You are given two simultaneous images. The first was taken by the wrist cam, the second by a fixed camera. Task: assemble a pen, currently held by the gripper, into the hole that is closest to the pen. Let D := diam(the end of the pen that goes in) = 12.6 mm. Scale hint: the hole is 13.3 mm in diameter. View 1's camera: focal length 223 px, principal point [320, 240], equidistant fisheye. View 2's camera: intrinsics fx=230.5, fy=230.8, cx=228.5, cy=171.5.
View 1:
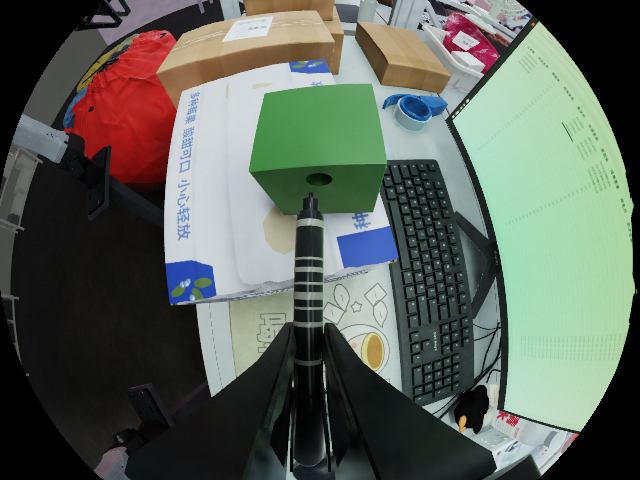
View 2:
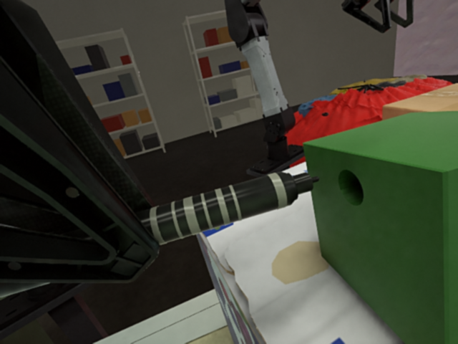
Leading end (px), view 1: [310, 192]
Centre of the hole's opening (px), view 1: [319, 179]
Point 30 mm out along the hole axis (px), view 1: [318, 237]
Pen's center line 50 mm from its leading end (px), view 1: [308, 303]
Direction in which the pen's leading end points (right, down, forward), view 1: [0.01, -0.97, 0.23]
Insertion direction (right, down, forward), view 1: [0.01, -0.97, 0.23]
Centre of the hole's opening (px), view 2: [350, 187]
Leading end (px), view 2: [318, 178]
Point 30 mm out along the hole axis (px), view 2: [270, 211]
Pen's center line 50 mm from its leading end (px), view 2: [183, 218]
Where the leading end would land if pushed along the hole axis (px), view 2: [342, 171]
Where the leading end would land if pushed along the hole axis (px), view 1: [311, 174]
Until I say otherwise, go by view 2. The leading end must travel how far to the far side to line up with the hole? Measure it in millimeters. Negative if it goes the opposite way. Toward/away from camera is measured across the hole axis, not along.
0
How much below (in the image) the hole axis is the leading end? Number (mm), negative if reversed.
-6
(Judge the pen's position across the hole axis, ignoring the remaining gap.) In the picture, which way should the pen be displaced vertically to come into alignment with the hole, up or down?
Down
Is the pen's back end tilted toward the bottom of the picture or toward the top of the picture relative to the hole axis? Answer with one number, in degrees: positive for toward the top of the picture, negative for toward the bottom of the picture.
0
